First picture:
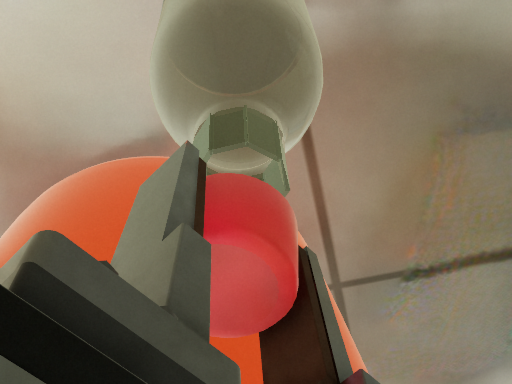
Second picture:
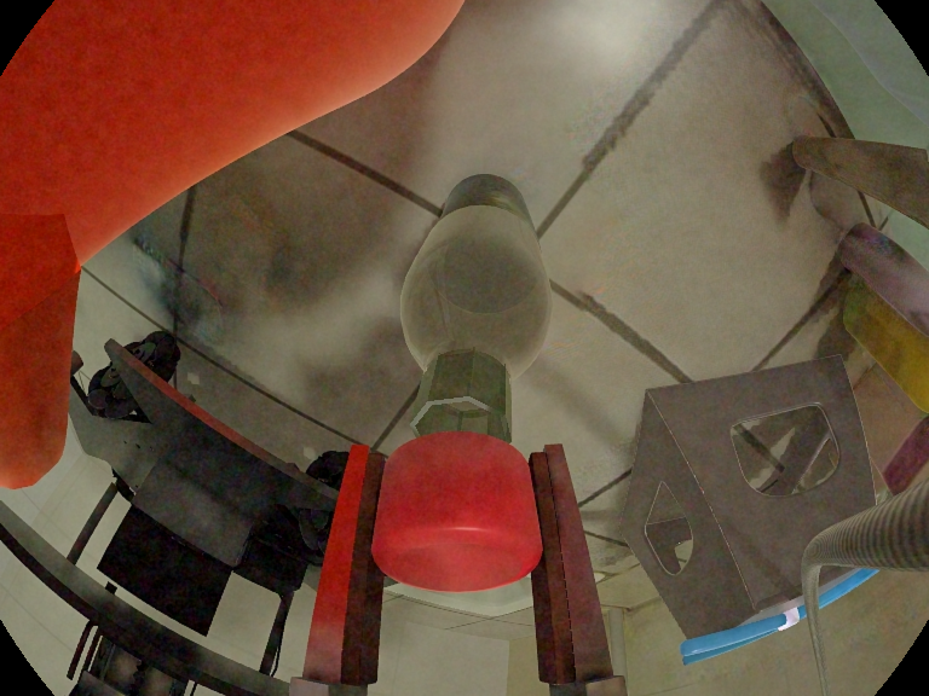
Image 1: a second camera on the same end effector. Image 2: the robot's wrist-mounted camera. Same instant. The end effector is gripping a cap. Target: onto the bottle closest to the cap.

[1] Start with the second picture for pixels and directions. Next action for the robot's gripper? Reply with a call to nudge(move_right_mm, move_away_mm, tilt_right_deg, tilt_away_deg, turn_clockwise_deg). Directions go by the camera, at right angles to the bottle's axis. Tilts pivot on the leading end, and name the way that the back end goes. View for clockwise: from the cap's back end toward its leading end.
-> nudge(-0.2, 2.9, -6, 2, 0)
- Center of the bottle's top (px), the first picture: (240, 185)
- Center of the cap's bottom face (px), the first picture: (231, 225)
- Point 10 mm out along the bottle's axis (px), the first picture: (241, 208)
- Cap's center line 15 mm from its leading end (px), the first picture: (226, 265)
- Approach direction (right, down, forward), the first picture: [-0.04, -0.57, 0.82]
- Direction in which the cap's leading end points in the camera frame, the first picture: [0.05, -0.53, 0.85]
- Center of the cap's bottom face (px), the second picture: (456, 474)
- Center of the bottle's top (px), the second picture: (460, 433)
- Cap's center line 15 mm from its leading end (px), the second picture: (456, 533)
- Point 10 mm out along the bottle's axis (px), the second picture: (456, 465)
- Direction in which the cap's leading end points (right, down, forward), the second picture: [-0.02, -0.55, 0.84]
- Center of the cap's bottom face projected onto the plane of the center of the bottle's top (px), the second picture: (462, 426)
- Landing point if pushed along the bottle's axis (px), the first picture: (231, 190)
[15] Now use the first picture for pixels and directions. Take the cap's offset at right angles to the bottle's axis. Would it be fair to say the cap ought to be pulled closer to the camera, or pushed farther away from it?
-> pulled
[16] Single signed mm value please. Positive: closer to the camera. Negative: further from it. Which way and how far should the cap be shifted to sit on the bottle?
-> 1.7
